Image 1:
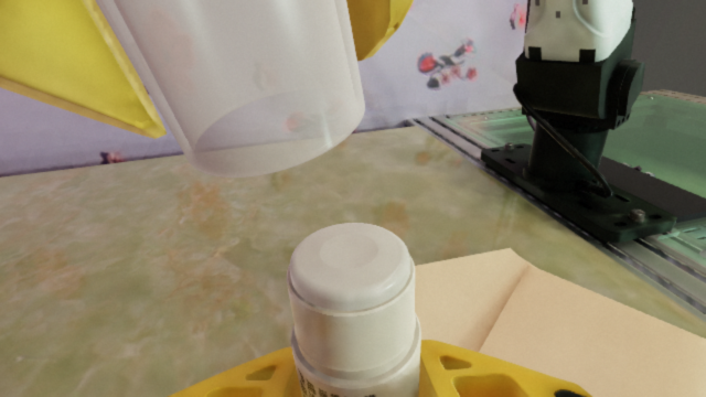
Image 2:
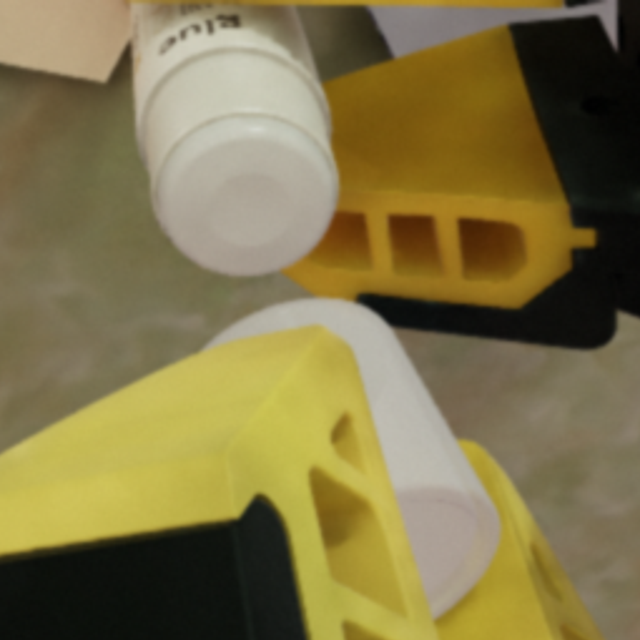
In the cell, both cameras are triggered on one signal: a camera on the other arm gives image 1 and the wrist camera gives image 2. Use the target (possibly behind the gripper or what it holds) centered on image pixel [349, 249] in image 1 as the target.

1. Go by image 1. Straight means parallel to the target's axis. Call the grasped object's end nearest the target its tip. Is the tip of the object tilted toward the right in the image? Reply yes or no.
yes

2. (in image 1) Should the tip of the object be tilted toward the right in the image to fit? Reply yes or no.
no

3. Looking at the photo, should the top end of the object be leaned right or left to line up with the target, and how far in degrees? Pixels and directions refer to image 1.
Right, 10°

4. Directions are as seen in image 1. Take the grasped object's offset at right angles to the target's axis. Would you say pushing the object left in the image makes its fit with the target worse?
Yes

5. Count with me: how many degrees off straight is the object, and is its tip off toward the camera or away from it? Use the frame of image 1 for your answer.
10 degrees, away from the camera.

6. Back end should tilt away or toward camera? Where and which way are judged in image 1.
away

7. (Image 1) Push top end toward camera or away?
away
